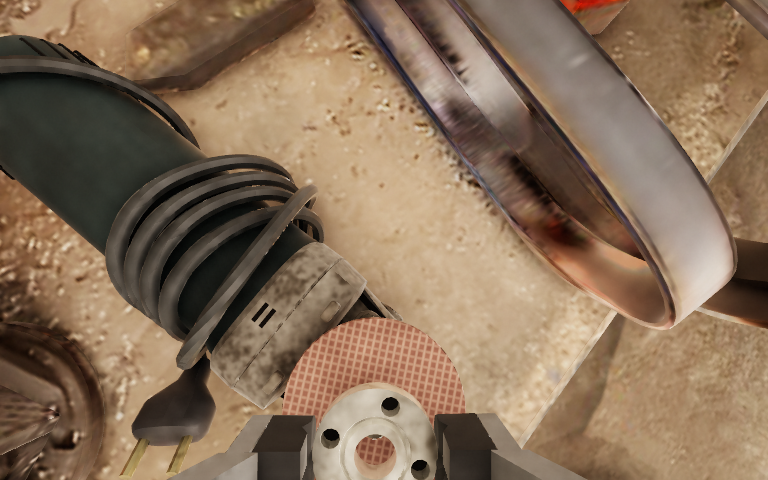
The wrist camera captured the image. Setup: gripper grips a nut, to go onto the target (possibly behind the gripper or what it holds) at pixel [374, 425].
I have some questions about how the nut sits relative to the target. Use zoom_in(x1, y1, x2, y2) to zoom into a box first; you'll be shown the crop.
zoom_in(280, 310, 450, 480)
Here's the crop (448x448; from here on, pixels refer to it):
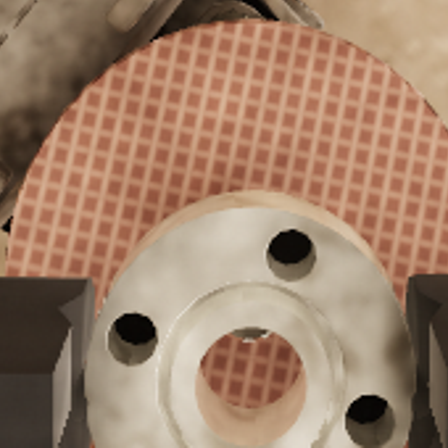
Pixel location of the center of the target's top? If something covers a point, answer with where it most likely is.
(248, 305)
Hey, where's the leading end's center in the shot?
(251, 352)
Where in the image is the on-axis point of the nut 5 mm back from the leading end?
(251, 380)
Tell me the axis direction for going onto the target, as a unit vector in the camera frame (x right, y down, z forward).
[-0.03, 0.13, 0.99]
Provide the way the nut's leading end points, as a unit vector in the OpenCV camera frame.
[-0.02, 0.10, 0.99]
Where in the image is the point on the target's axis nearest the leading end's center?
(248, 397)
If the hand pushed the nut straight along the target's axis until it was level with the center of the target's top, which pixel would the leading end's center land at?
(251, 269)
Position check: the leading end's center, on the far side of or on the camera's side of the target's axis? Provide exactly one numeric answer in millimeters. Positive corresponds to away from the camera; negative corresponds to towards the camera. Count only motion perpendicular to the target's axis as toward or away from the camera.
-4.0
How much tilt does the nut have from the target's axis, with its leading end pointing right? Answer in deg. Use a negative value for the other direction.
0
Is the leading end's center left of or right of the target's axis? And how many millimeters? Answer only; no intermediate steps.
0.3 mm right
